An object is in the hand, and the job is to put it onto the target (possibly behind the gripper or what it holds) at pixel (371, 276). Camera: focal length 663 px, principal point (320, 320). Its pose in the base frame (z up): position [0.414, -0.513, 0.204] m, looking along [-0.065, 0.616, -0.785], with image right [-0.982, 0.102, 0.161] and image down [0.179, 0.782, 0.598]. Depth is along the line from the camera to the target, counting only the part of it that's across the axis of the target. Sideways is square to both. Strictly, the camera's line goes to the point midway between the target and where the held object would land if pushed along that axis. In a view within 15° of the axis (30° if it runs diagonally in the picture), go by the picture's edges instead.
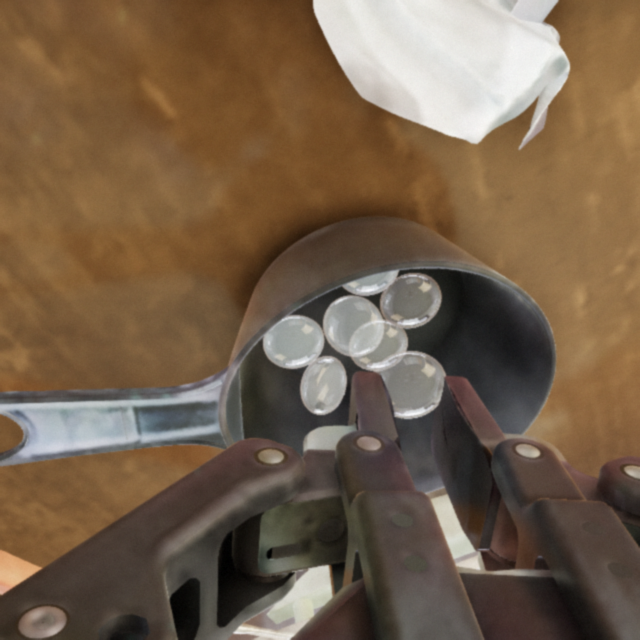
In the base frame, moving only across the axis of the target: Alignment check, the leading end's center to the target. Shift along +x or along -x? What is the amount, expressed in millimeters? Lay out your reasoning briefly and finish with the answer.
Move right ≈ 1.4 mm, along [-0.97, -0.25, 0.00]
Move to the far side ≈ -9.7 mm, along [-0.25, 0.97, 0.00]
x: 1.4 × -0.97 + -9.7 × -0.25 = 1.1 mm
Final answer: +x, 1.1 mm
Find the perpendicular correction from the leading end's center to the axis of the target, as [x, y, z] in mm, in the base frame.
[1.1, -9.7, 0.0]
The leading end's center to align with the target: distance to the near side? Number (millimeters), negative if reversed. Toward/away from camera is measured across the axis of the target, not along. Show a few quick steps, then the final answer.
Leading end at (406, 377), target at (371, 276)
Gap along the axis ≈ 32.8 mm
Pushed straight on, it lands at (377, 303)
Its miss has a component of 26.6 px to the far side
Scale that way ≈ 2.75 px/mm
Offset = 26.6 / 2.75 = 9.7 mm
Final answer: 9.7
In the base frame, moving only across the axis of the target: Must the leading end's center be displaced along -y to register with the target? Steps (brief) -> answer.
Move right ≈ 1.4 mm, along [-0.97, -0.25, 0.00]
Move to the far side ≈ -9.7 mm, along [-0.25, 0.97, 0.00]
y: 1.4 × -0.25 + -9.7 × 0.97 = -9.8 mm
Final answer: yes
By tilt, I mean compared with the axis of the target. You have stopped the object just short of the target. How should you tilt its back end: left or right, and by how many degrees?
Right, 5°
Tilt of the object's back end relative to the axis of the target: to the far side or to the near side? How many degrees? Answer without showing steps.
near side, 10°
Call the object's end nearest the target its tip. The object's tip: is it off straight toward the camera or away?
Away, by 10°.
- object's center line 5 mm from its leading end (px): (409, 388)
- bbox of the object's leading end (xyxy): [371, 347, 441, 405]
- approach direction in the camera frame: [-0.16, -0.60, 0.79]
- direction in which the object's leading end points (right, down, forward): [-0.01, -0.51, 0.86]
